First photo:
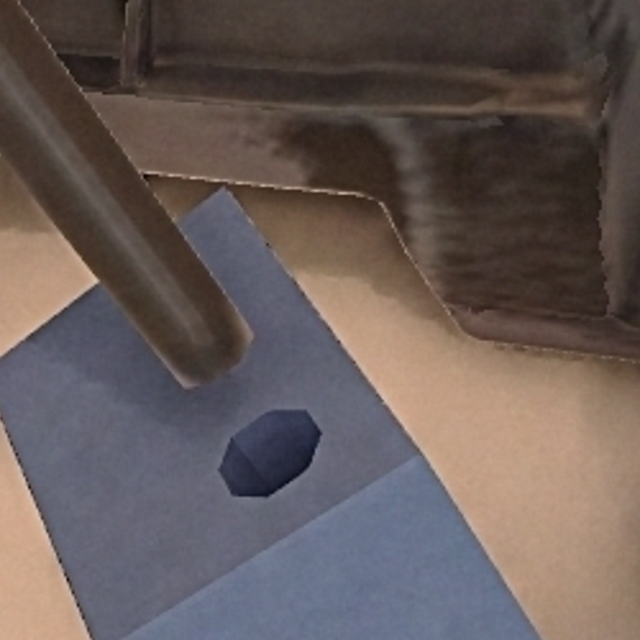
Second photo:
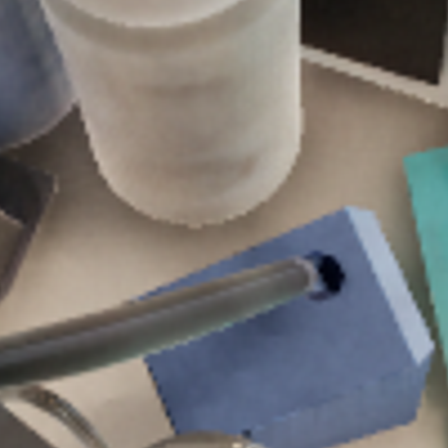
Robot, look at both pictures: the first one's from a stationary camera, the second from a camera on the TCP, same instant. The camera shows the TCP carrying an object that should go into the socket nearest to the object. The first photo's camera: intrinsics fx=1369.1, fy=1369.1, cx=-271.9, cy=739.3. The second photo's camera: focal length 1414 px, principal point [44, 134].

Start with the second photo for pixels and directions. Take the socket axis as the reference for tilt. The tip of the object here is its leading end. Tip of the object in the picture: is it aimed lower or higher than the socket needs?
higher

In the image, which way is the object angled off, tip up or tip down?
Tip up

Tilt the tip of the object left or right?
Left

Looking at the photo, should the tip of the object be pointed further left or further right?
It should be pointed further left.

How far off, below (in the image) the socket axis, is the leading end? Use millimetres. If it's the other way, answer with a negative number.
-0.2
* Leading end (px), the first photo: [215, 356]
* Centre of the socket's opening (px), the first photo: [268, 453]
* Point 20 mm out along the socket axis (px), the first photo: [116, 253]
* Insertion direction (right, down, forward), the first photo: [0.67, 0.44, 0.60]
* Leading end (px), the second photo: [296, 276]
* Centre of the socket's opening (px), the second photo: [318, 276]
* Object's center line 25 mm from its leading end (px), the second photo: [221, 297]
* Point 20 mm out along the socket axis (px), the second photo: [295, 280]
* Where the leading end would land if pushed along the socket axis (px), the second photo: [305, 275]
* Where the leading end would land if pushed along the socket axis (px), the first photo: [271, 432]
